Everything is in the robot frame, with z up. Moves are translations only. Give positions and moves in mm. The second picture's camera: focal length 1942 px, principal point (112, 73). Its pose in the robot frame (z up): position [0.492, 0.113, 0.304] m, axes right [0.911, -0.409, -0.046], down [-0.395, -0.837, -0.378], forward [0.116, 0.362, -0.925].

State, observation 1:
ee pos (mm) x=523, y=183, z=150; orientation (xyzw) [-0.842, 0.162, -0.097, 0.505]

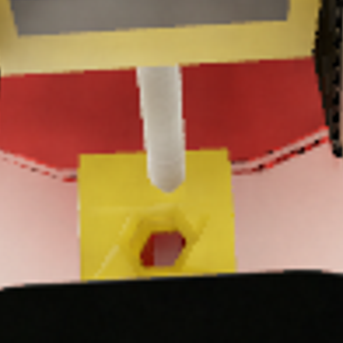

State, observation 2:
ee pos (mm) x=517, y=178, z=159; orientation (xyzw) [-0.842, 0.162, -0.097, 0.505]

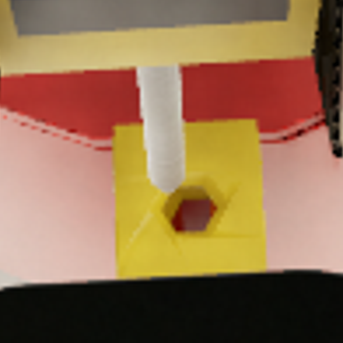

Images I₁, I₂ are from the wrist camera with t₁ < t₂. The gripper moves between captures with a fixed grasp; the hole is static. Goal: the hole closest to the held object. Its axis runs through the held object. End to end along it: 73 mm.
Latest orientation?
[-0.842, 0.162, -0.097, 0.505]

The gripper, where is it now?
x=517, y=178, z=159

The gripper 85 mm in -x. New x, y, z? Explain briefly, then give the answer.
Now at x=517, y=178, z=159
Move by x=-85, y=0, z=0
x: 517 - 85 = 432
y: 178 + 0 = 178
z: 159 + 0 = 159
Final answer: x=432, y=178, z=159
